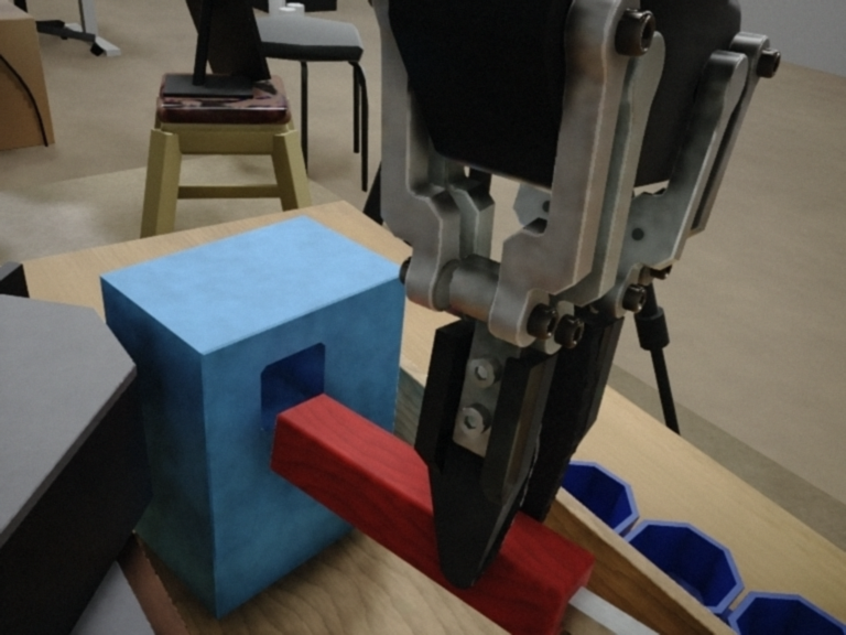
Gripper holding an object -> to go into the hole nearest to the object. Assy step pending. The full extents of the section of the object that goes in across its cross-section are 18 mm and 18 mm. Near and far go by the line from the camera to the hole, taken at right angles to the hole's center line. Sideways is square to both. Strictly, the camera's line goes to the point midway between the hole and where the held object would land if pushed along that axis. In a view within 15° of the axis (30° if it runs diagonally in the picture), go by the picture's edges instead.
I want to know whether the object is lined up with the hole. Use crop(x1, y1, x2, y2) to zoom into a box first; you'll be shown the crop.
crop(130, 290, 460, 620)
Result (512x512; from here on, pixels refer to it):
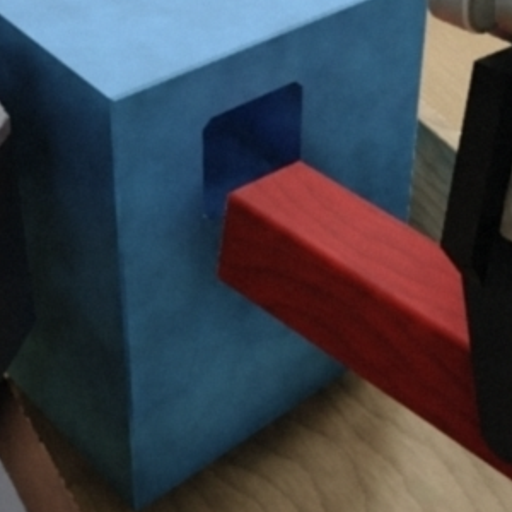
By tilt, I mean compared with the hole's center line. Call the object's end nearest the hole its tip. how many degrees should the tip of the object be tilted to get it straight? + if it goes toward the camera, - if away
-4.6°
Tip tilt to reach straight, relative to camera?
4.6° away from the camera.
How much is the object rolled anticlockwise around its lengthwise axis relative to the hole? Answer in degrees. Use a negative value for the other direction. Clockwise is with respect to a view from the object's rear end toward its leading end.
-8.1
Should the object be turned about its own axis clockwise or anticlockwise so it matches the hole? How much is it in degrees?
Anticlockwise, 8.1 degrees
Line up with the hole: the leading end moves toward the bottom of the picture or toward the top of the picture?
Up
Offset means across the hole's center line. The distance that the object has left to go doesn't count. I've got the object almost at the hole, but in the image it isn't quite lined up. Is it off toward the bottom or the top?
bottom
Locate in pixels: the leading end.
(255, 216)
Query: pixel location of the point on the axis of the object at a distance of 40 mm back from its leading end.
(441, 336)
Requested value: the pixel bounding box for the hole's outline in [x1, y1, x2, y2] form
[202, 77, 303, 224]
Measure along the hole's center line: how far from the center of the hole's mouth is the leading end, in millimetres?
7 mm
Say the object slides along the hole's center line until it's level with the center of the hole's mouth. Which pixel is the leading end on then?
(230, 197)
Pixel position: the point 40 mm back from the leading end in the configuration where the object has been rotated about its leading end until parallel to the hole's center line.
(423, 347)
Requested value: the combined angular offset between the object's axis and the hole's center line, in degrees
6.2 degrees
